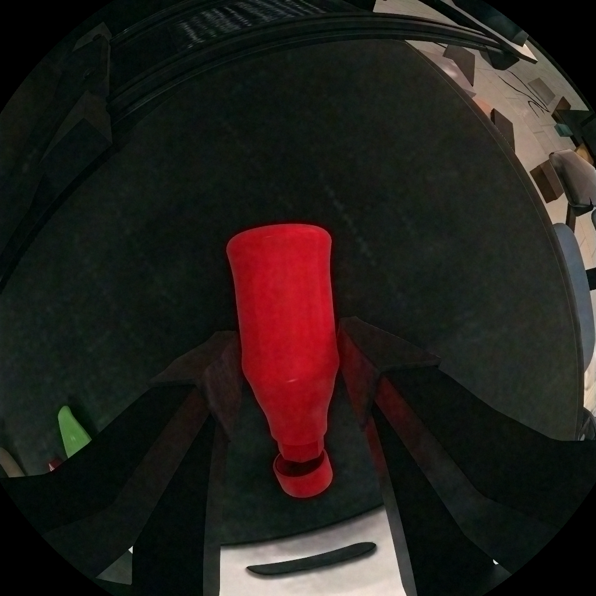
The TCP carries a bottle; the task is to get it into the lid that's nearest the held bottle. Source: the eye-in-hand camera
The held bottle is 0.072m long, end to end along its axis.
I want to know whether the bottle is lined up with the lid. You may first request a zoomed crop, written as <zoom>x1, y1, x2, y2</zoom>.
<zoom>190, 340, 400, 550</zoom>
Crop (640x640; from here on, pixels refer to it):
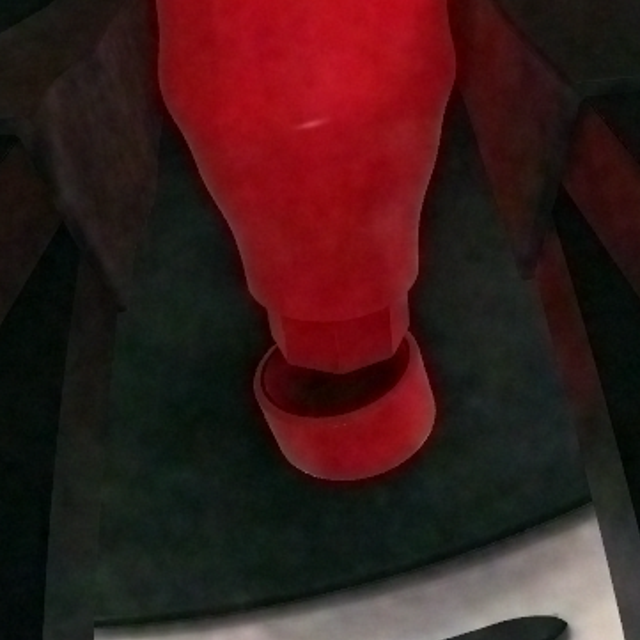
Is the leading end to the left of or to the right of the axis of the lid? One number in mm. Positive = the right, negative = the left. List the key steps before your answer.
Leading end at [340, 331], lid at [334, 364]
Gap along the axis ≈ 5.2 mm
Pushed straight in, it lands at [351, 361]
Its miss has a component of 17.0 px to the right
Scale that way ≈ 8.42 px/mm
Offset = 17.0 / 8.42 = 2.0 mm
Answer: 2.0
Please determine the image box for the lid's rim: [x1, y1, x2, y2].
[265, 319, 405, 414]
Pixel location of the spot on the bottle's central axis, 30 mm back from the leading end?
[312, 100]
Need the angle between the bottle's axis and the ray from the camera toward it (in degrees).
51°
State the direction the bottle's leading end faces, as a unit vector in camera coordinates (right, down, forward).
[0.10, 0.99, 0.06]
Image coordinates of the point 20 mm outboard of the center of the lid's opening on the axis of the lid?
[287, 235]
